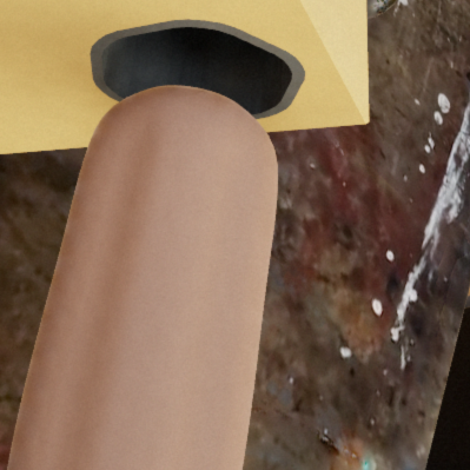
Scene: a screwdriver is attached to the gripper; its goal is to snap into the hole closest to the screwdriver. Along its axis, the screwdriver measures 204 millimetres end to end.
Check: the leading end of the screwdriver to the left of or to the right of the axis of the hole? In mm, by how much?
0.3 mm right
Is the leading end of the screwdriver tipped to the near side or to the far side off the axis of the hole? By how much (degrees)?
2.3 degrees to the near side
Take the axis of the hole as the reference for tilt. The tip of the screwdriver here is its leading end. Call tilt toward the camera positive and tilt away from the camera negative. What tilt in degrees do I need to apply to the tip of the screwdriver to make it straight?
-2.3°
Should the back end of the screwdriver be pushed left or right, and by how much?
Right, 4.0°
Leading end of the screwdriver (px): (191, 109)
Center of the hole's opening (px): (193, 79)
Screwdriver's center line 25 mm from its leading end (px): (164, 257)
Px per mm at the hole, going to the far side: 2.7
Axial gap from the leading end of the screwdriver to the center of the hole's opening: 5.6 mm
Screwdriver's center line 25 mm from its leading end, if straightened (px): (175, 258)
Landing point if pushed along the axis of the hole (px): (194, 79)
